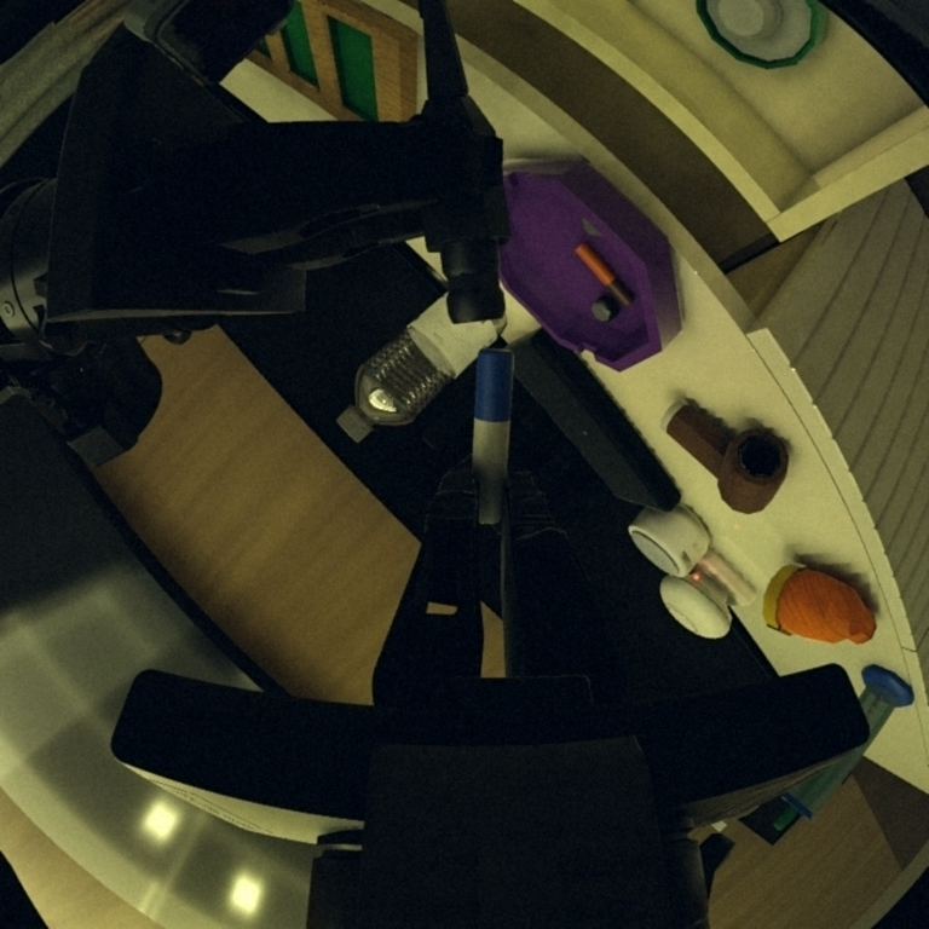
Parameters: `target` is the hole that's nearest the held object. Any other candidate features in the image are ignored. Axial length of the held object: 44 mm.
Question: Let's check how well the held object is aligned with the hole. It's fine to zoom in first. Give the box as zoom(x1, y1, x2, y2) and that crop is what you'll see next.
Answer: zoom(370, 270, 580, 480)
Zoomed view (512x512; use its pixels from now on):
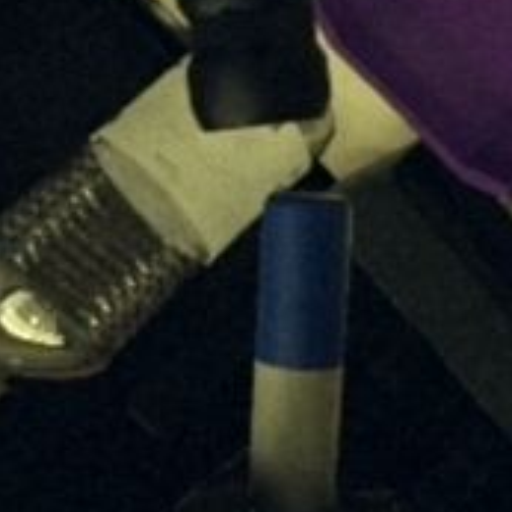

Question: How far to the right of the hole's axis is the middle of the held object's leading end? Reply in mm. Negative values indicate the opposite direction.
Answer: 3

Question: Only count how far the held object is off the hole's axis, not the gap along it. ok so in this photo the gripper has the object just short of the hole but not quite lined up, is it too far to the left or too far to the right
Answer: too far to the right

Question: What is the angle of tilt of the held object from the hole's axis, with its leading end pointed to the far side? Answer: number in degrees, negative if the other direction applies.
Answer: -1
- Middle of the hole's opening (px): [264, 124]
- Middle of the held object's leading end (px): [308, 194]
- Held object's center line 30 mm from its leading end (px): [291, 481]
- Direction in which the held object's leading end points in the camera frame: [0.04, -0.95, -0.32]
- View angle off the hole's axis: 90 degrees
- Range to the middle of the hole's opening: 11.3 cm
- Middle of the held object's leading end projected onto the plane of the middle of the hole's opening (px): [298, 120]
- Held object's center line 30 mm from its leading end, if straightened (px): [342, 480]
